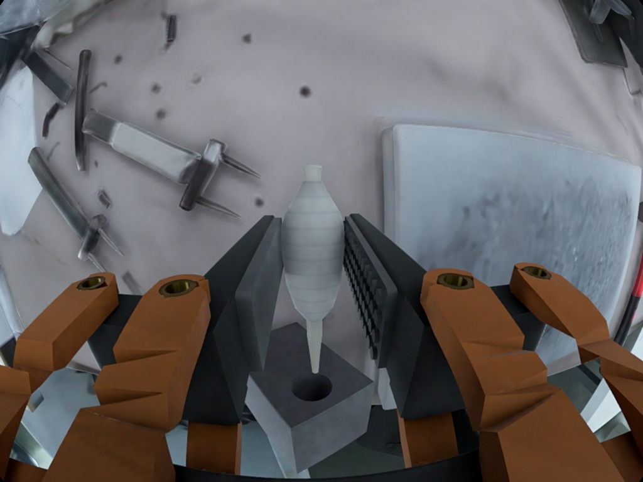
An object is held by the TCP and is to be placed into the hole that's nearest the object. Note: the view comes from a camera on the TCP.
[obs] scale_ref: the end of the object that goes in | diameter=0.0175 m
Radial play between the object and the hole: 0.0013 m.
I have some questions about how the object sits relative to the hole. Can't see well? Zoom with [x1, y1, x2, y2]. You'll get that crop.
[210, 210, 430, 430]
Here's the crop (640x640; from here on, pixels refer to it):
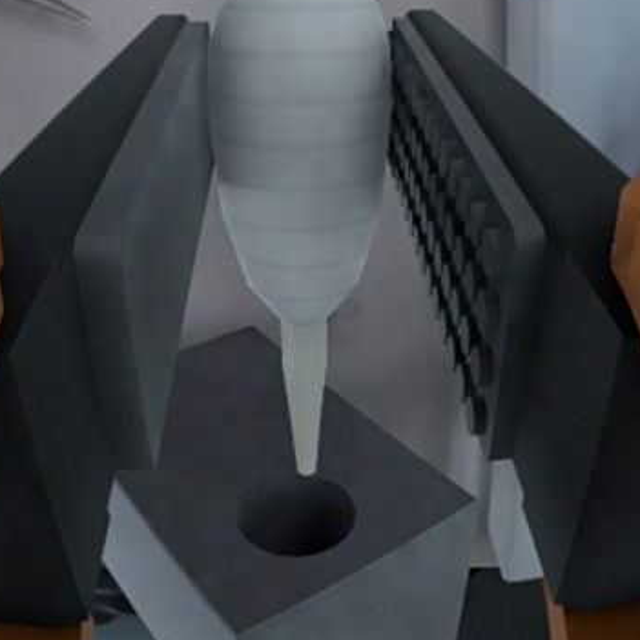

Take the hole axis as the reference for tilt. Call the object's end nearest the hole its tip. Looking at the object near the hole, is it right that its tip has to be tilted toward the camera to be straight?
No

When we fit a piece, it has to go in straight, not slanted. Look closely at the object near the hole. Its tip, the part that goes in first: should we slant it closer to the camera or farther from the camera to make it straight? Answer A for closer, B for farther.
B
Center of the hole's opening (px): [295, 513]
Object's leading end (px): [306, 470]
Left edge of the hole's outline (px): [235, 513]
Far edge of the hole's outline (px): [295, 473]
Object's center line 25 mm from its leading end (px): [304, 333]
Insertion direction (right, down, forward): [0.00, 0.96, 0.27]
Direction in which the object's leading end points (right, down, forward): [0.01, 0.99, 0.17]
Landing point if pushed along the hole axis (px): [307, 513]
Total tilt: 6°
